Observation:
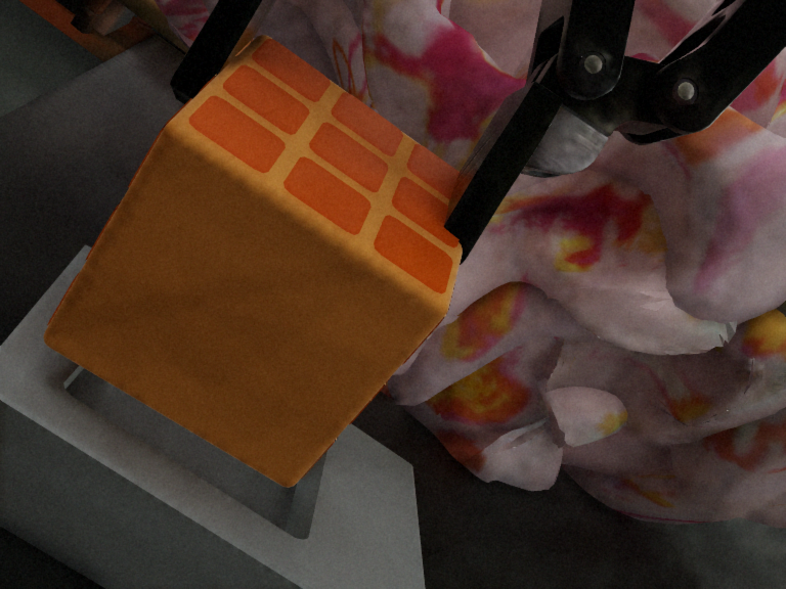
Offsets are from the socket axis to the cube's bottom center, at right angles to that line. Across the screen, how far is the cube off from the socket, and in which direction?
9 mm to the left

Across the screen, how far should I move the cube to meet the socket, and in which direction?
9 mm to the right

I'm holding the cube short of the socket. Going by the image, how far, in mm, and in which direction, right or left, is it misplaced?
9 mm, left

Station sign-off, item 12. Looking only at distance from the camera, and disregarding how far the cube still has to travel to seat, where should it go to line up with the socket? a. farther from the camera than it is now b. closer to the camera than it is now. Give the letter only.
a

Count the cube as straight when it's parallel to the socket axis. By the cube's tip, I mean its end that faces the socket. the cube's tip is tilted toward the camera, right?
no

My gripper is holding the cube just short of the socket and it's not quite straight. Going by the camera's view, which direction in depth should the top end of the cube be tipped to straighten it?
Away from the camera

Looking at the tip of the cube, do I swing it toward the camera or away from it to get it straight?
Toward
